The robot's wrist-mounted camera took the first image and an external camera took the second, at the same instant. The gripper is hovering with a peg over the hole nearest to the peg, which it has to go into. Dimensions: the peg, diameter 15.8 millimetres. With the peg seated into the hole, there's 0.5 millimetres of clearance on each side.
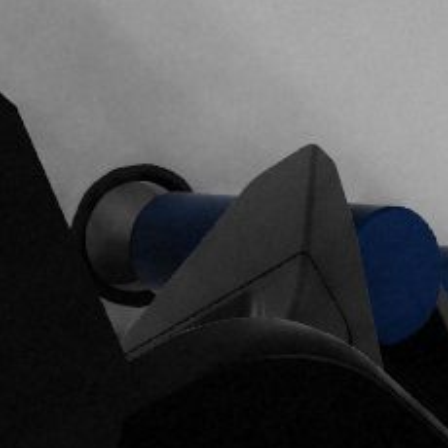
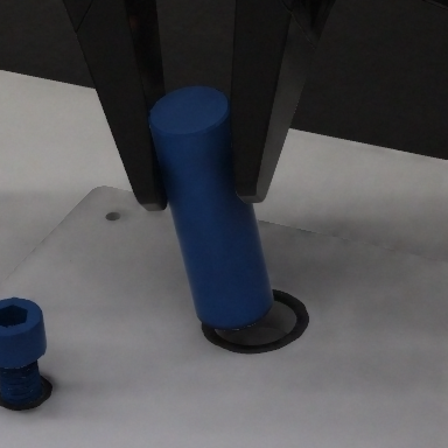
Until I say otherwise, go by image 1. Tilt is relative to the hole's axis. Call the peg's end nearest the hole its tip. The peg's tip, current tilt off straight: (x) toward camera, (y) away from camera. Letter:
x
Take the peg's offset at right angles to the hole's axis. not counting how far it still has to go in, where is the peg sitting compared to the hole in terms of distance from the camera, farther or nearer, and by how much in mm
farther, 3.8 mm
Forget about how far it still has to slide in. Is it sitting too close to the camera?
No
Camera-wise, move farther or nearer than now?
Nearer
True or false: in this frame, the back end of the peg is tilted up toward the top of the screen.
True
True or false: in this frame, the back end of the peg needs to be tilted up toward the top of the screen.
False
